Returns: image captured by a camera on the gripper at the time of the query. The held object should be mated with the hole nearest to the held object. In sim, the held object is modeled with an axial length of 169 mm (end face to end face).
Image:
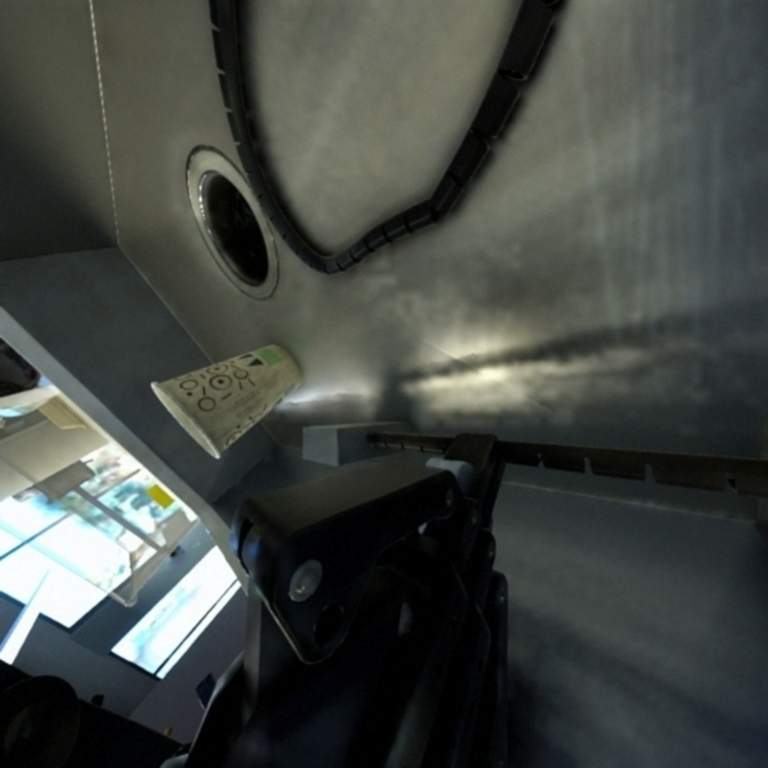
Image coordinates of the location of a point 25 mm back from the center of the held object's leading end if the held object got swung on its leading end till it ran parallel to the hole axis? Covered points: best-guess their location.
(400, 440)

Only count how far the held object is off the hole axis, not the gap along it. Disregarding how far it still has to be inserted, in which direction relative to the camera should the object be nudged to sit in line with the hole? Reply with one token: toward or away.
toward

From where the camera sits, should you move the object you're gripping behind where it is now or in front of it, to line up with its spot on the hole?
In front

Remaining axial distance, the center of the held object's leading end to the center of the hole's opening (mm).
1.1 mm

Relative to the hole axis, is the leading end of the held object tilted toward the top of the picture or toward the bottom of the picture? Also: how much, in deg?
1° up

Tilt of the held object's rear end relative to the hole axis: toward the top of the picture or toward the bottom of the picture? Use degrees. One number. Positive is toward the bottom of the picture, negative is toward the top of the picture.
1

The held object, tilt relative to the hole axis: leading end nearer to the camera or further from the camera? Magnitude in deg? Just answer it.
1° further

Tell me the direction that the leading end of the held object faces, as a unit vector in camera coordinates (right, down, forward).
[-0.71, 0.10, 0.70]

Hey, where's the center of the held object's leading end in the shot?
(375, 438)

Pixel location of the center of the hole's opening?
(371, 438)

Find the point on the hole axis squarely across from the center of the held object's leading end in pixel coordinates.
(372, 438)

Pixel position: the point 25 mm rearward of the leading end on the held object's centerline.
(400, 441)

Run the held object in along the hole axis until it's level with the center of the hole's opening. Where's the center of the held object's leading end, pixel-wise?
(374, 438)

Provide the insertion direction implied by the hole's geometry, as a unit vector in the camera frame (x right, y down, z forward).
[-0.72, 0.11, 0.69]
